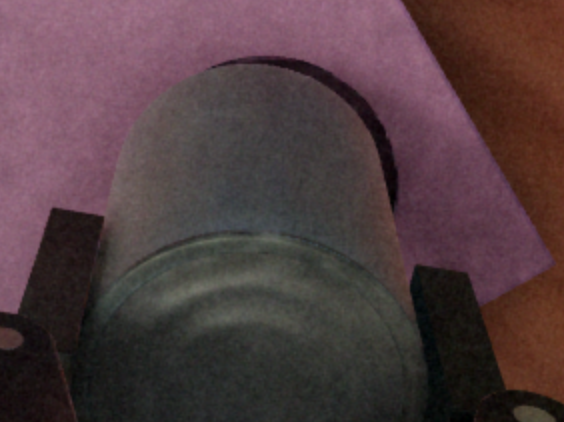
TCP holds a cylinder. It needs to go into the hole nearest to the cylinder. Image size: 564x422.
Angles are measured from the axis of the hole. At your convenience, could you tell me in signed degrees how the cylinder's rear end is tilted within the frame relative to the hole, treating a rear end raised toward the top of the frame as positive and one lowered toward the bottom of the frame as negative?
-20.1°
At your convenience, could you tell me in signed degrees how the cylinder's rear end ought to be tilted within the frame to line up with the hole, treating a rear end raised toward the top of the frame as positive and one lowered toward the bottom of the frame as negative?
+20.1°
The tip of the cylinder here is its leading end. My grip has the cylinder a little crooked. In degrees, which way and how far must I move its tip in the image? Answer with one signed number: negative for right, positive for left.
-3.8°
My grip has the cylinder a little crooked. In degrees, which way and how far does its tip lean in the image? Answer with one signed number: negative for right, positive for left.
3.8°
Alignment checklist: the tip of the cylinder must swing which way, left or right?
right
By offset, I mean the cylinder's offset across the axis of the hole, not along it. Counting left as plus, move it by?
-2.0 mm
